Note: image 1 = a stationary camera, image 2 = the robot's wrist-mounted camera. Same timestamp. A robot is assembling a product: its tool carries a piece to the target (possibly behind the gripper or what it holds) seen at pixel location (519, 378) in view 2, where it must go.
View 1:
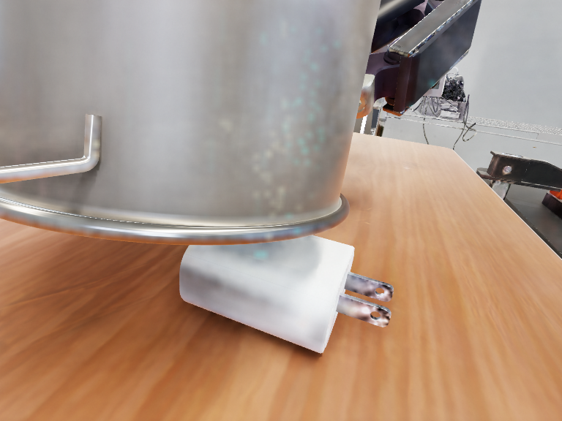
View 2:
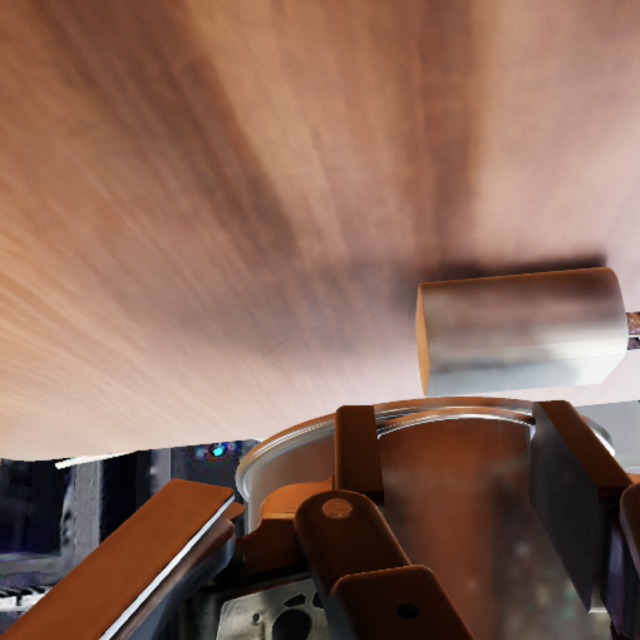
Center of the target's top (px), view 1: [276, 243]
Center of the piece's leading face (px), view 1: [183, 182]
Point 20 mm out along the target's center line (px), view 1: [283, 185]
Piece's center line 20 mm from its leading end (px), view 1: [189, 112]
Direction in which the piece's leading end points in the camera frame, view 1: [-0.15, 0.96, 0.25]
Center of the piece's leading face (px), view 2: [422, 469]
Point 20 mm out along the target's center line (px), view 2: [532, 458]
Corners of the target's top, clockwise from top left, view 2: [427, 370], [630, 353], [600, 386], [422, 401]
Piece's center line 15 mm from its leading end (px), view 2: [428, 528]
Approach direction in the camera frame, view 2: [-0.07, -0.92, 0.38]
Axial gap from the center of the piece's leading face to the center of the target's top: 18.3 mm
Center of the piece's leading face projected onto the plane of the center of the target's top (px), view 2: [414, 400]
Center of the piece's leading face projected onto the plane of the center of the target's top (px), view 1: [183, 238]

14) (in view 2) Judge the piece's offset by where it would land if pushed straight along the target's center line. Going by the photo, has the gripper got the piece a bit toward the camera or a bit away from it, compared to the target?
A bit away from the camera, 10.1 mm.

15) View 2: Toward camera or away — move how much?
10.1 mm toward the camera.

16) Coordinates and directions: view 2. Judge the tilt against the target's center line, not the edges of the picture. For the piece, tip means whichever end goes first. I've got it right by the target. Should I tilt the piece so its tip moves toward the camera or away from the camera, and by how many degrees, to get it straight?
Tip toward the camera, 8.6°

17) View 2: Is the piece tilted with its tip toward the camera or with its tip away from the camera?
It's tilted 8.6° with its tip away from the camera.

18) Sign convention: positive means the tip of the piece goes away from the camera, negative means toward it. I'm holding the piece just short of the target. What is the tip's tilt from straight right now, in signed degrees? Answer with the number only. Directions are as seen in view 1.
-8.0

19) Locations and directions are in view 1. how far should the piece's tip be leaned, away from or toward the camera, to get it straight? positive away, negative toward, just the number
+8.0°
